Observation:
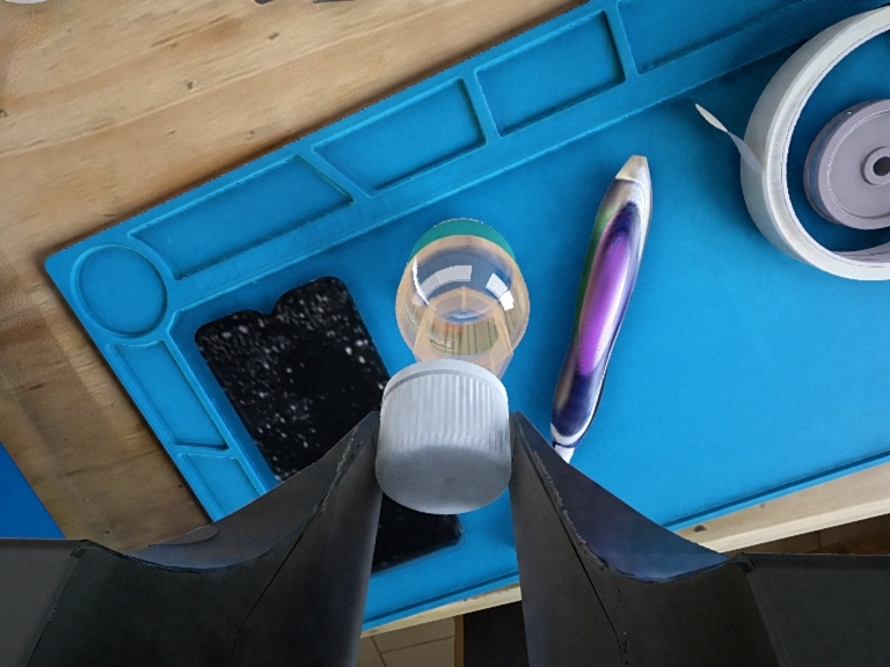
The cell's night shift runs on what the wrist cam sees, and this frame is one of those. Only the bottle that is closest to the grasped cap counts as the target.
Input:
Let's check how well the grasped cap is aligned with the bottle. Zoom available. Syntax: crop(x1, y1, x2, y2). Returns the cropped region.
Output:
crop(330, 220, 600, 490)
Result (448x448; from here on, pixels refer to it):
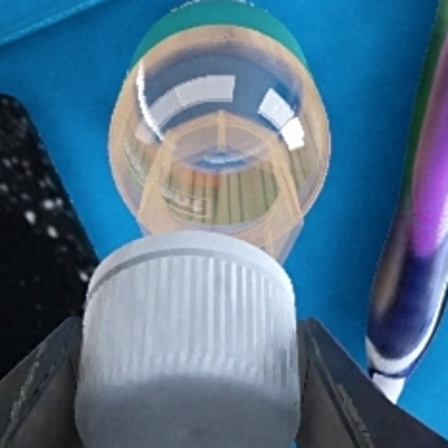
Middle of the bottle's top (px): (220, 222)
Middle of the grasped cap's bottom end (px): (190, 301)
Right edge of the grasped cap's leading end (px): (293, 303)
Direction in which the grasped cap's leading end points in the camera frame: [0.02, -0.69, 0.72]
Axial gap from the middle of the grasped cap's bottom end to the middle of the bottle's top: 9.8 mm
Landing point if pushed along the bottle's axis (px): (191, 274)
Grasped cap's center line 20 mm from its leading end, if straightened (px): (186, 367)
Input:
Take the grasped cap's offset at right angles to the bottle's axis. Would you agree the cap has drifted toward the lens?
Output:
No
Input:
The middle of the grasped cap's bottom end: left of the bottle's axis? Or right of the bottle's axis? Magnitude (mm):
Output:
Left, 4.4 mm
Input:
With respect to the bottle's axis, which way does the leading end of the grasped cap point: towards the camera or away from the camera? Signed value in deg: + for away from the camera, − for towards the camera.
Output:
-24
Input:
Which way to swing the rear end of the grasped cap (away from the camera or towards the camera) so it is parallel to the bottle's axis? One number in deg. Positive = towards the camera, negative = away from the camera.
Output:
24
